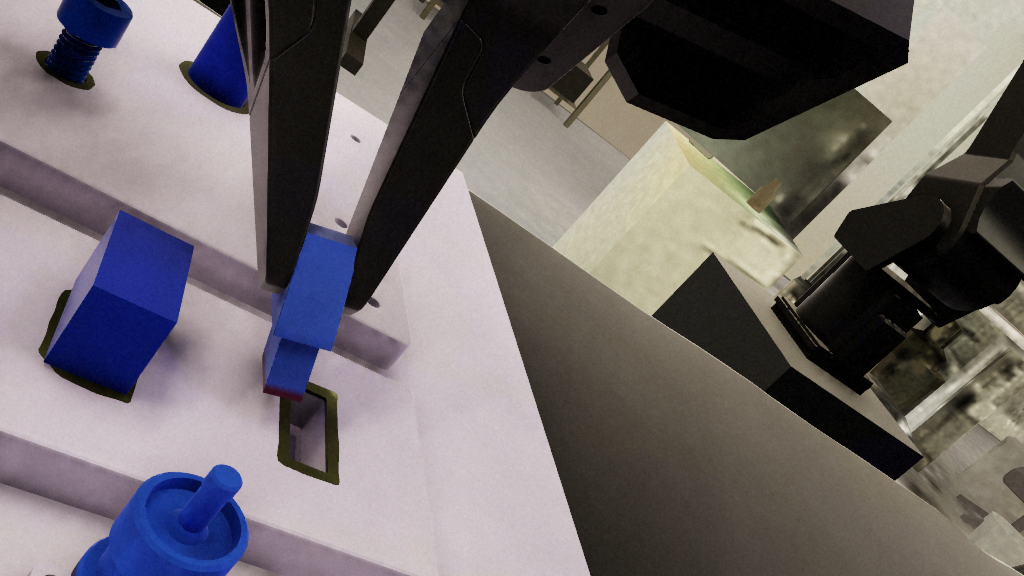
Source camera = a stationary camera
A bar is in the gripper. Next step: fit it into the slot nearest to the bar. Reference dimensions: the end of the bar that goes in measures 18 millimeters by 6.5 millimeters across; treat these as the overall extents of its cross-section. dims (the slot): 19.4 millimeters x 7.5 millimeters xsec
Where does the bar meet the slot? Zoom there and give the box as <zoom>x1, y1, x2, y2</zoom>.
<zoom>120, 120, 530, 530</zoom>
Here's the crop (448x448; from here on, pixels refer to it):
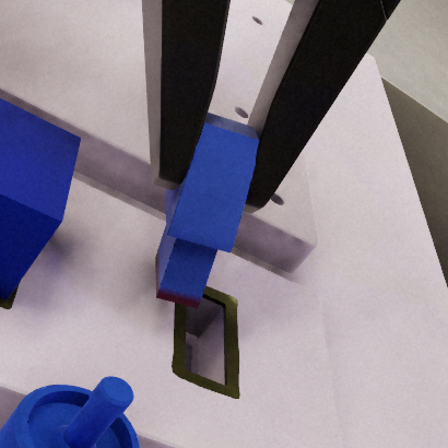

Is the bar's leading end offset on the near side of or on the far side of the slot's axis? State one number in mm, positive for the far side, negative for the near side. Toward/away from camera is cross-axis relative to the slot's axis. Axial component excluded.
1

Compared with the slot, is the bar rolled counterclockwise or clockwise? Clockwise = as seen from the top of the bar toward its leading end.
Clockwise

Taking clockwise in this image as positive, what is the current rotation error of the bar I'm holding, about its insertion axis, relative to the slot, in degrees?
+5°

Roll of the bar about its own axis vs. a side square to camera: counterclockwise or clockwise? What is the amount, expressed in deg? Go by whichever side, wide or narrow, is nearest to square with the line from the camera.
Counterclockwise, 8°

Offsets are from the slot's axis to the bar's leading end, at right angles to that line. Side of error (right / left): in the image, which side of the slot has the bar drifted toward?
Left

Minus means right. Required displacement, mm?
-9 mm

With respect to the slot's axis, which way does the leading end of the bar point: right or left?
Right

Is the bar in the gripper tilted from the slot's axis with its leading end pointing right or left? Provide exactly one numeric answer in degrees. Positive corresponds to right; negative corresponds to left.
18

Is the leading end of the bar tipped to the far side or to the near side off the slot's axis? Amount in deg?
Near side, 13°

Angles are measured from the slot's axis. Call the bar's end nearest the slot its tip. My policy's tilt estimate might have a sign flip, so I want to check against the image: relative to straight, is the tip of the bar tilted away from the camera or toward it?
The tip is tilted toward the camera.
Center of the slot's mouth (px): [206, 334]
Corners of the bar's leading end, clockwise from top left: [155, 257], [193, 267], [198, 308], [155, 297]
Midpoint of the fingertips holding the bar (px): [213, 199]
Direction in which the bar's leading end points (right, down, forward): [-0.36, 0.92, 0.16]
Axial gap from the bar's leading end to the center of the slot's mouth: 4 mm
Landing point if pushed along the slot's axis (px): [162, 298]
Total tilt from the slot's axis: 22°
